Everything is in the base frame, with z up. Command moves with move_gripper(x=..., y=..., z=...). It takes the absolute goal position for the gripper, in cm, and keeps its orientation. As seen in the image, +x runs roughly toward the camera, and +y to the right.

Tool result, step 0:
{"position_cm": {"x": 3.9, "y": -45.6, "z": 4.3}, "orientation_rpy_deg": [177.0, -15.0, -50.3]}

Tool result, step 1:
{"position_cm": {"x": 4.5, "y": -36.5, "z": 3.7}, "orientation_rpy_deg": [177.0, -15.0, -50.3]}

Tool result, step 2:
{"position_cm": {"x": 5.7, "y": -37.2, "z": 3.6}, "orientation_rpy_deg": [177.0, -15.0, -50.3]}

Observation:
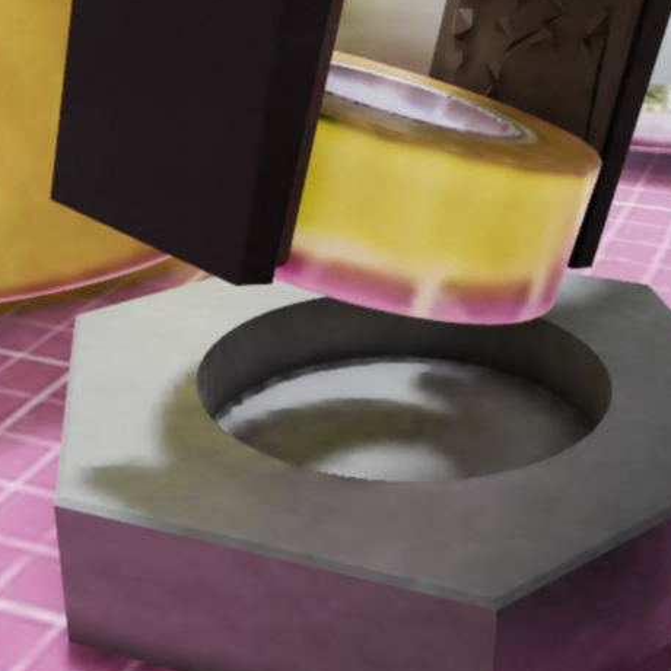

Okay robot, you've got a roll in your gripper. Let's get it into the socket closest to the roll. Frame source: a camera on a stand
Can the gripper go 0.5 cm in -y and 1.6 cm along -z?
move_gripper(x=5.7, y=-37.7, z=2.0)
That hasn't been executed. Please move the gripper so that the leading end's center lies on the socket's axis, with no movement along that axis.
move_gripper(x=5.3, y=-36.5, z=3.6)
